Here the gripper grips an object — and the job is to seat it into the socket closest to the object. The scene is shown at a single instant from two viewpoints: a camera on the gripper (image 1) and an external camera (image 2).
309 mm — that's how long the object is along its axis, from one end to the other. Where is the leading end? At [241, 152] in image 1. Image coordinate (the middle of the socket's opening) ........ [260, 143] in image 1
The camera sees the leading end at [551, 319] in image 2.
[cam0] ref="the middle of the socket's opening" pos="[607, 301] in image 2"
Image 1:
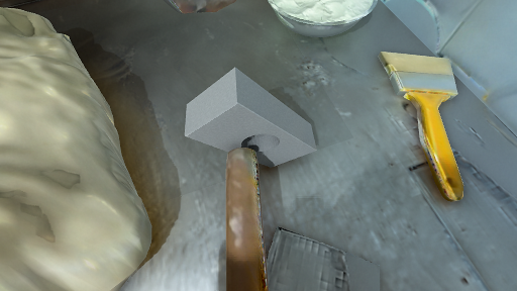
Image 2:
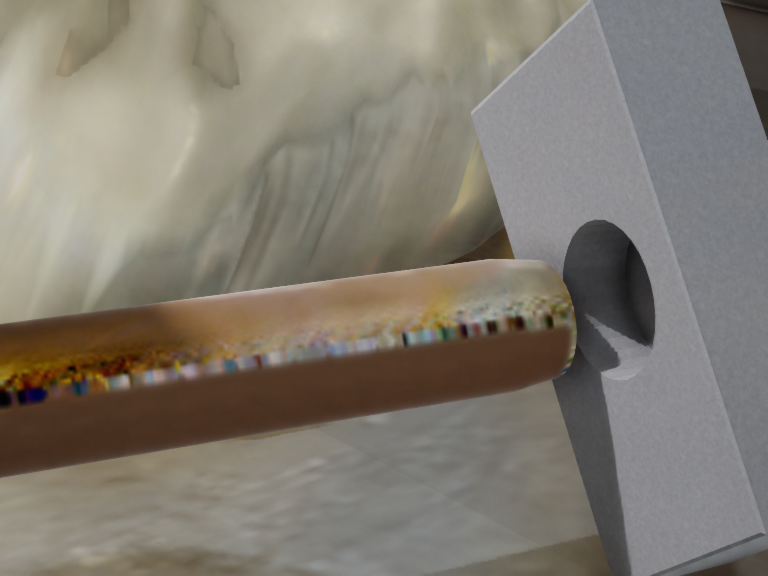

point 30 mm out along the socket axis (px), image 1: [264, 178]
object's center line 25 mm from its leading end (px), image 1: [243, 179]
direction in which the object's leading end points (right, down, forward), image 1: [-0.08, -0.88, 0.46]
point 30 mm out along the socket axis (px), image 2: [474, 325]
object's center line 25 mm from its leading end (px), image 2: [444, 336]
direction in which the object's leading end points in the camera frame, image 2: [0.89, -0.13, 0.44]
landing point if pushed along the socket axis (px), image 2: [558, 318]
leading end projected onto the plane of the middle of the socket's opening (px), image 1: [241, 150]
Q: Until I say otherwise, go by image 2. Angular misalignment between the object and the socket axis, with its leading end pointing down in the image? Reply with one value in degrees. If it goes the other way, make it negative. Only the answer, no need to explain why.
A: 1
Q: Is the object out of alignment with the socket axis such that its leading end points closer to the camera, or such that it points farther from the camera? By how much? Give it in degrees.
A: 0°
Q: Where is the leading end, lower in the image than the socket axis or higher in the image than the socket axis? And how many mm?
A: 1.6 mm lower
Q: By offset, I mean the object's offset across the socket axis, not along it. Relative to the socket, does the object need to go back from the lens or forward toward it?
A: Forward toward the lens, 19.5 mm.
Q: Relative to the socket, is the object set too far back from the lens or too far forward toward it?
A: Too far back from the lens, 19.5 mm.
